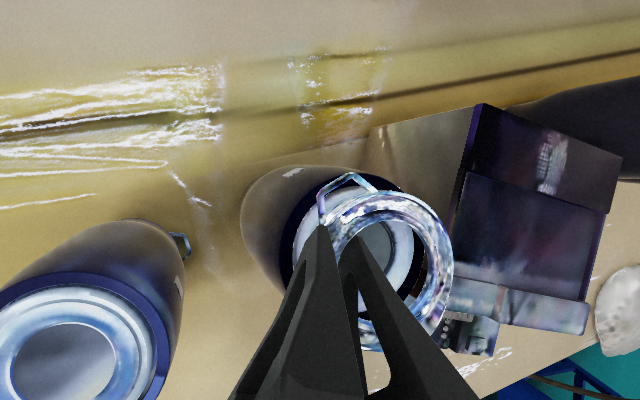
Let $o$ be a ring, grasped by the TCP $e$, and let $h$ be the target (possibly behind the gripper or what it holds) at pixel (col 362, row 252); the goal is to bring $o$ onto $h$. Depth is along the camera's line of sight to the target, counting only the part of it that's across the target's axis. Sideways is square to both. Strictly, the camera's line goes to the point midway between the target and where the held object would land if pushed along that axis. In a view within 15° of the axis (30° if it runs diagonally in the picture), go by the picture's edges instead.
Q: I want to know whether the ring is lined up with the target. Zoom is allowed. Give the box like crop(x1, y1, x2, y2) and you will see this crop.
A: crop(220, 40, 530, 350)
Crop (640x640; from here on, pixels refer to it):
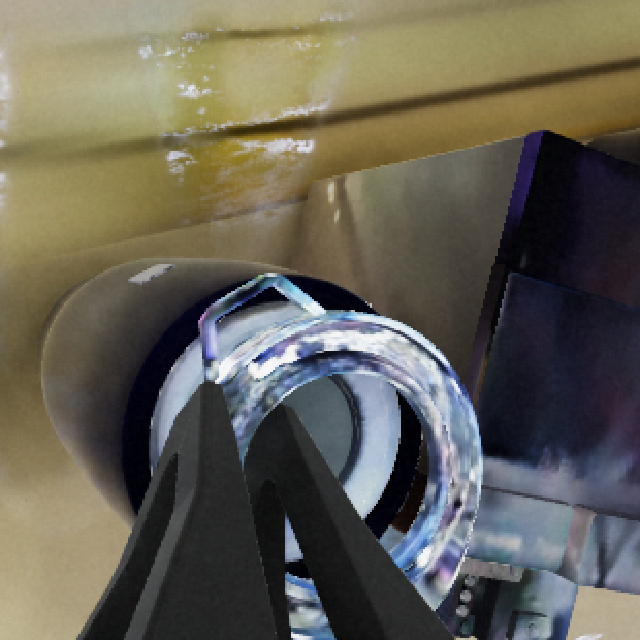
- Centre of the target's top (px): [294, 438]
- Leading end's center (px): [323, 467]
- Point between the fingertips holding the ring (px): [234, 408]
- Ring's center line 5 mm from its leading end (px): [334, 473]
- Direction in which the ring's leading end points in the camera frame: [-0.30, -0.10, 0.95]
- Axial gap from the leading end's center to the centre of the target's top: 8.1 mm
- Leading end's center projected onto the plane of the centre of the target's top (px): [307, 458]
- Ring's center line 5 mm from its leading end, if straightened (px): [334, 473]
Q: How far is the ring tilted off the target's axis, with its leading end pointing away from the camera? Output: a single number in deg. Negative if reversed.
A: 0
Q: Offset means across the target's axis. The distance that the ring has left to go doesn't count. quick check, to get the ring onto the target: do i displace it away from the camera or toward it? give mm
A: toward the camera, 5.2 mm
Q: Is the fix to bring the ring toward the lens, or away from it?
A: Toward the lens, 5.2 mm.
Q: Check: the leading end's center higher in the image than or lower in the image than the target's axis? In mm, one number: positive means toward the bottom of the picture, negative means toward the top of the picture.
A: 2.6
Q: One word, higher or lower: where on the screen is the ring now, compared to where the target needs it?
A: lower
